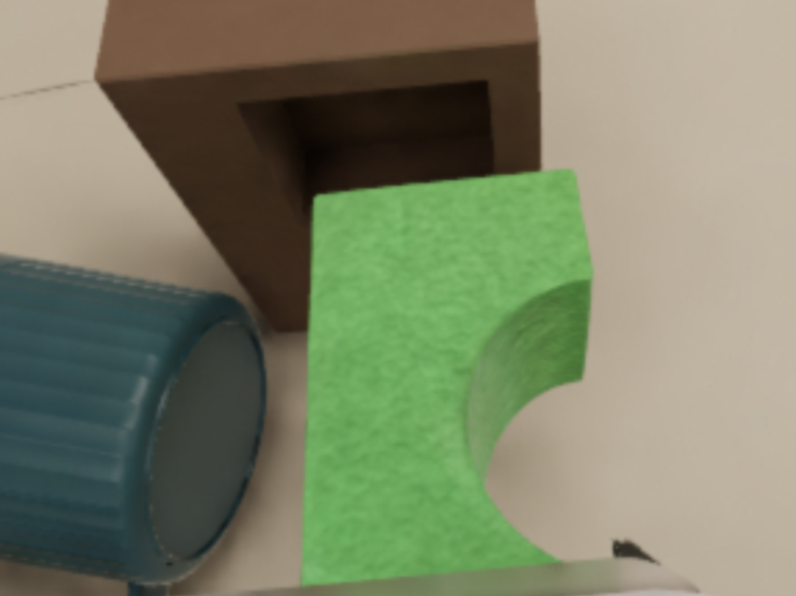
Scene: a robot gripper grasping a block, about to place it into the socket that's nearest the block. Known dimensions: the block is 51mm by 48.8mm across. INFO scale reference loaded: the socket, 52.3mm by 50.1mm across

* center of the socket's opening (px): (382, 162)
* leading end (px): (457, 246)
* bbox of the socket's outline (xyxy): [234, 79, 500, 228]
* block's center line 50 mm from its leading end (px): (470, 472)
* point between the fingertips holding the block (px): (475, 564)
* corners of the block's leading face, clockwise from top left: (313, 192), (574, 166), (571, 289), (364, 309)
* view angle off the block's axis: 58°
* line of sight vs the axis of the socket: 54°
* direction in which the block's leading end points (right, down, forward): [-0.07, -0.88, 0.48]

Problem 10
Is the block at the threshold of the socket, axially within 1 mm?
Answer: no
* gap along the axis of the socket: 25 mm
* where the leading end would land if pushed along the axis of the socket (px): (451, 150)
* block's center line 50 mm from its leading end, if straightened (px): (469, 474)

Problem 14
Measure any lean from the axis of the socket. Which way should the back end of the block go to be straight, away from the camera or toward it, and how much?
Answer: Away from the camera, 2 degrees.

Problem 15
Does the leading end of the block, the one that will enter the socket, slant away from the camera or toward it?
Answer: away

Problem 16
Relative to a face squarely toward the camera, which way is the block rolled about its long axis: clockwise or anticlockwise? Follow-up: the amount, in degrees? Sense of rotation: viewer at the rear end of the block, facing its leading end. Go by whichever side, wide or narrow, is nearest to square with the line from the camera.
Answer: anticlockwise, 4°

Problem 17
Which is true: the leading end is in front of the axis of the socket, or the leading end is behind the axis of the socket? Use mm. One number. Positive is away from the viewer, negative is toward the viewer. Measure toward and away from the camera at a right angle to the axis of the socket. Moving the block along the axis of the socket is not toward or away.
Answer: -4

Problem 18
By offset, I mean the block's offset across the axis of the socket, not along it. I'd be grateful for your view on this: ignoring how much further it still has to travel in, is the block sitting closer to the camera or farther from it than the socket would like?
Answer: closer
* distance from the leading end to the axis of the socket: 16 mm
